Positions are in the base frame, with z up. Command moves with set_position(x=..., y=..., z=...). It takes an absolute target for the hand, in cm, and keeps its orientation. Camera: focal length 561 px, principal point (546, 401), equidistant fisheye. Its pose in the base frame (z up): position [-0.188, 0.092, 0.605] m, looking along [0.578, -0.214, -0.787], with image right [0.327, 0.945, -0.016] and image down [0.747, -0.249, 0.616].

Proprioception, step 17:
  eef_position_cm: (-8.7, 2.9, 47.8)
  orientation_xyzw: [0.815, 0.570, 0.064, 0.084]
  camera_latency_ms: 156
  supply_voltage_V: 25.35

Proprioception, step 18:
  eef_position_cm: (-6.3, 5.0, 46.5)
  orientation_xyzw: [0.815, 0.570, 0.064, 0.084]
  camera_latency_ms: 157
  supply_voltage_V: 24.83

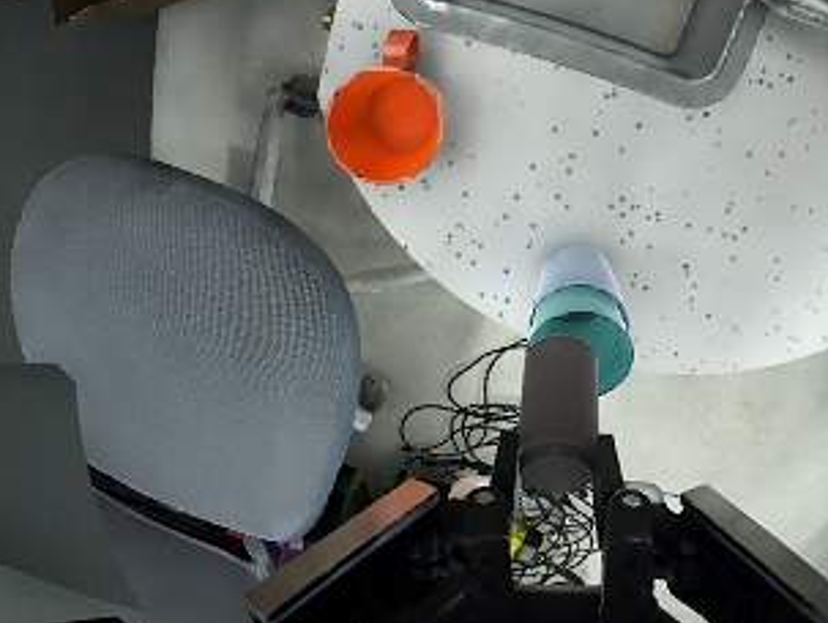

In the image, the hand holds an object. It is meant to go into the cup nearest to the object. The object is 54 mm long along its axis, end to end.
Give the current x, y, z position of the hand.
(-6.3, 5.0, 46.5)
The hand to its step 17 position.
set_position(x=-8.7, y=2.9, z=47.8)
